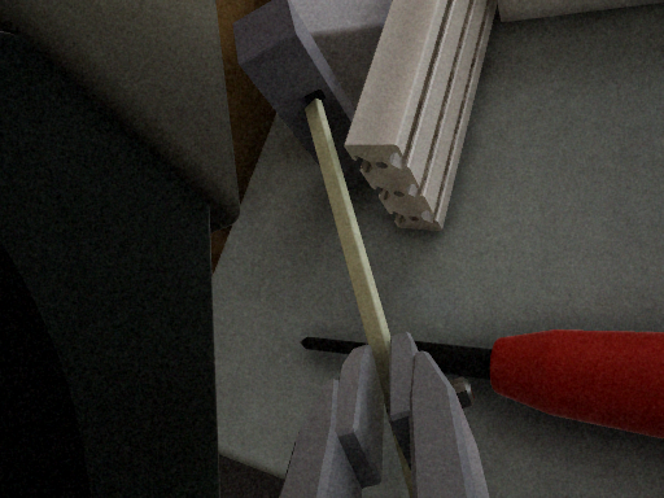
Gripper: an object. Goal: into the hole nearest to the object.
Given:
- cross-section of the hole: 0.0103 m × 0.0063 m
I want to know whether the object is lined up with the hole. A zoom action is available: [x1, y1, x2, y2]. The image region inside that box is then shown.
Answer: [260, 30, 390, 160]
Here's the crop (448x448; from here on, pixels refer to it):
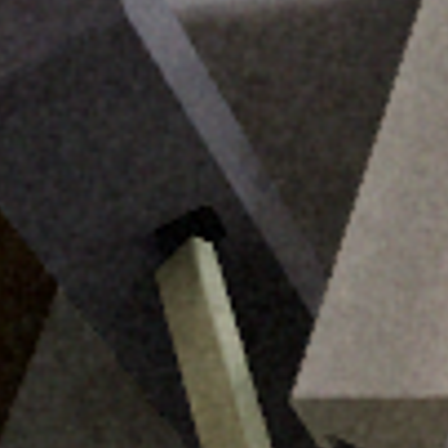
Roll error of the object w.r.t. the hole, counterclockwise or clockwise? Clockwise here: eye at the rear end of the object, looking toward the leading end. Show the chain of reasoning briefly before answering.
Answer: Across its leading end, its midline runs from (162, 277) to (203, 236)
Matched to the hole, that would run from (154, 271) to (211, 242)
So it's rolled about 24° counterclockwise
=> Counterclockwise
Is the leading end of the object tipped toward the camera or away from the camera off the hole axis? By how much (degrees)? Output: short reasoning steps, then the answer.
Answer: If it were straight, the object would be seen about 42° from end-on
It's seen about 48° from end-on
Its rear end leans 48 - 42 = 6° away from the camera, so its leading end points toward the camera
=> 6° toward
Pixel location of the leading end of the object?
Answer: (182, 257)
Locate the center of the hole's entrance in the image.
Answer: (183, 238)
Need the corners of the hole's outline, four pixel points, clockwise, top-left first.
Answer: (135, 240), (208, 202), (230, 236), (158, 273)
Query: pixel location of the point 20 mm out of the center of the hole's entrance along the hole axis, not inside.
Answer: (211, 351)
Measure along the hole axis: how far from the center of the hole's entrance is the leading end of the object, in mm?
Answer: 2.3 mm
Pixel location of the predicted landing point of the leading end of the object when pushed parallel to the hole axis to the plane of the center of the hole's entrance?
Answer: (179, 244)
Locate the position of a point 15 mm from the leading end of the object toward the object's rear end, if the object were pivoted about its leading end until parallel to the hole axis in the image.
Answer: (204, 341)
